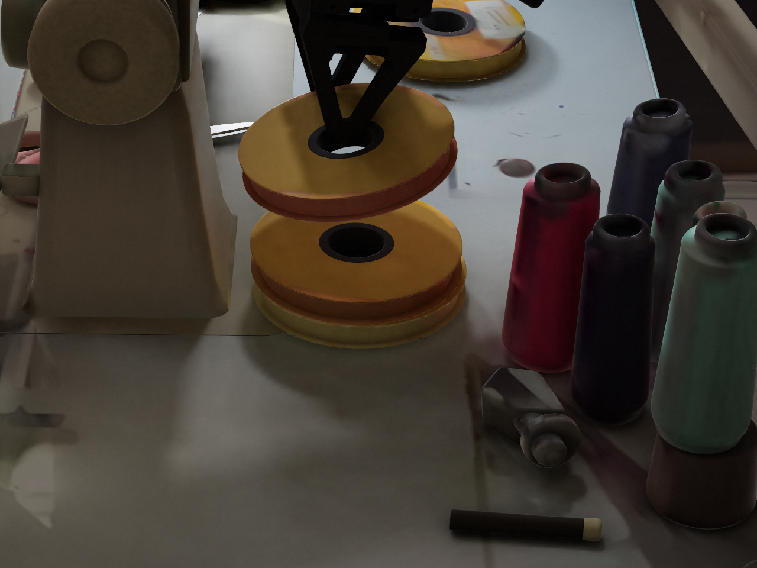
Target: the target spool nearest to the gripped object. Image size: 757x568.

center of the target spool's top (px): (356, 242)
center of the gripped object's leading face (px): (349, 161)
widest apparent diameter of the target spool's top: 213 px
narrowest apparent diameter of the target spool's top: 114 px
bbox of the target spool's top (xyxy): [249, 187, 463, 301]
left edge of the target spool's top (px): (248, 239)
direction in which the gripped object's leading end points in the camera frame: [0.12, 0.82, 0.56]
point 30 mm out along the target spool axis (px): (357, 196)
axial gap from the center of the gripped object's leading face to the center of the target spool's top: 49.2 mm
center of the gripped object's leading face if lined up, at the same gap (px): (358, 166)
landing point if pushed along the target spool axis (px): (348, 237)
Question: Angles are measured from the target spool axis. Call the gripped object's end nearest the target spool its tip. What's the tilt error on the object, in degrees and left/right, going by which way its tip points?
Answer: 8° right
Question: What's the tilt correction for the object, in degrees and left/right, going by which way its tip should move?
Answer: 8° left
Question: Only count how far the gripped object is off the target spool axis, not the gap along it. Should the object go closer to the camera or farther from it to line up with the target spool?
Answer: Closer
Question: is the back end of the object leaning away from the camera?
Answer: no
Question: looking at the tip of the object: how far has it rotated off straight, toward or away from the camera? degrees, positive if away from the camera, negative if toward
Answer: +2°
